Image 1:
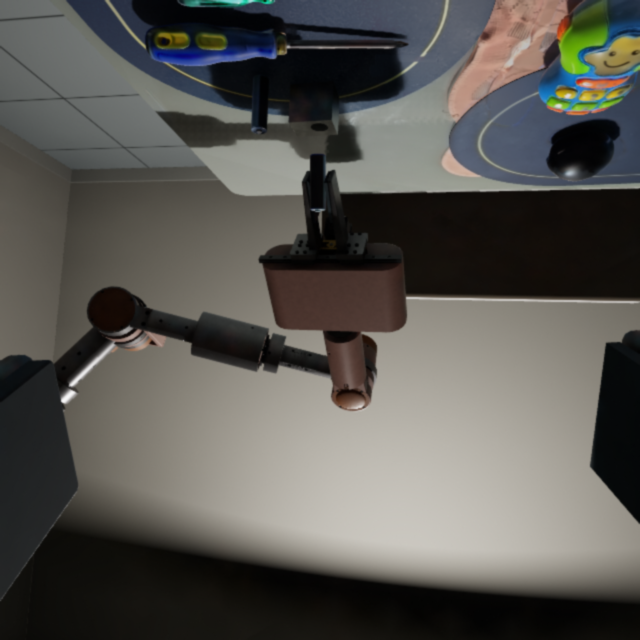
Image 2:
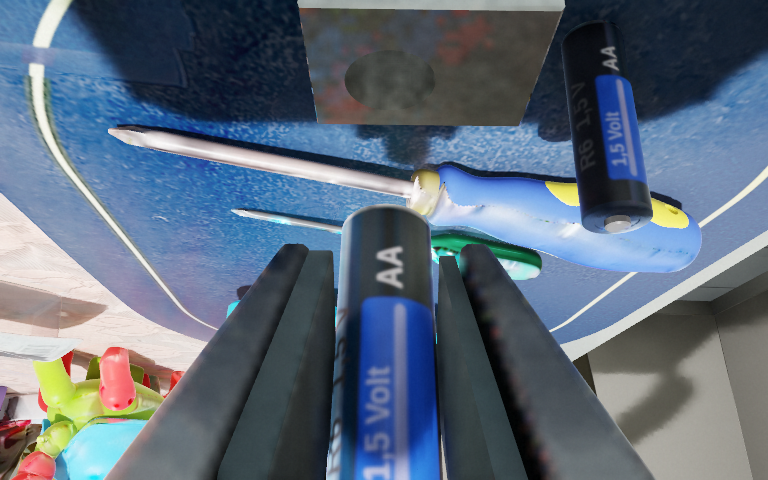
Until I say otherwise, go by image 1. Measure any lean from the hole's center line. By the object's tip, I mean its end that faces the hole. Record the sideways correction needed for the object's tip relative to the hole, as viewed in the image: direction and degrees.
Right, 3°
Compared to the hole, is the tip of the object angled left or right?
Left.
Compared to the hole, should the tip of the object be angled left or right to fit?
Right.
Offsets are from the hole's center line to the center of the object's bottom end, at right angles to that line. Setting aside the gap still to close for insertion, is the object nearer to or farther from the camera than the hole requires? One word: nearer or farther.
nearer
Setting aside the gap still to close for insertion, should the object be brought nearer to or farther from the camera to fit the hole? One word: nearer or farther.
farther
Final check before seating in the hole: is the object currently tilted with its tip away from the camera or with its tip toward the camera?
It is tilted with its tip 12° toward the camera.
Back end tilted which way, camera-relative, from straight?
Away from the camera.
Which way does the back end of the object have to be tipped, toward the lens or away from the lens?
Toward the lens
